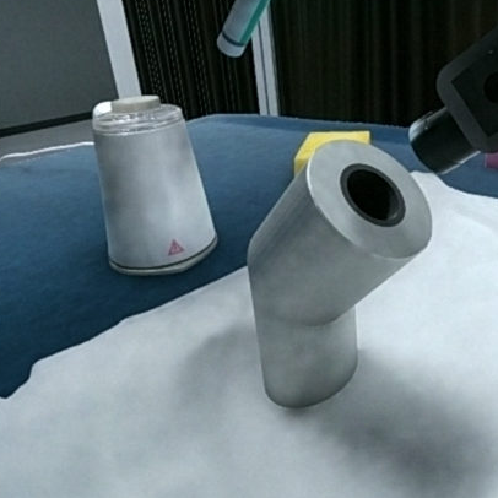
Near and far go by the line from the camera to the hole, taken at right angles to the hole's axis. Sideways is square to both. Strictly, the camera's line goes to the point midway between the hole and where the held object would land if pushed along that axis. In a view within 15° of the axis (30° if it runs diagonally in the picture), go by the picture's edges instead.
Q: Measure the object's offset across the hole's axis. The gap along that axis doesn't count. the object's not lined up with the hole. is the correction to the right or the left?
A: to the left

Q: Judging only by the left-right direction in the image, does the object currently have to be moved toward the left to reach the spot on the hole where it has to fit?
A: Yes

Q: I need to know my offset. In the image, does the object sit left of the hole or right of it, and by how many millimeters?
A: Right of it, 2 mm

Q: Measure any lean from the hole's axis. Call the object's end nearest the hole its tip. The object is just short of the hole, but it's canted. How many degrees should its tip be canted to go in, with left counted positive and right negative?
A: -12°
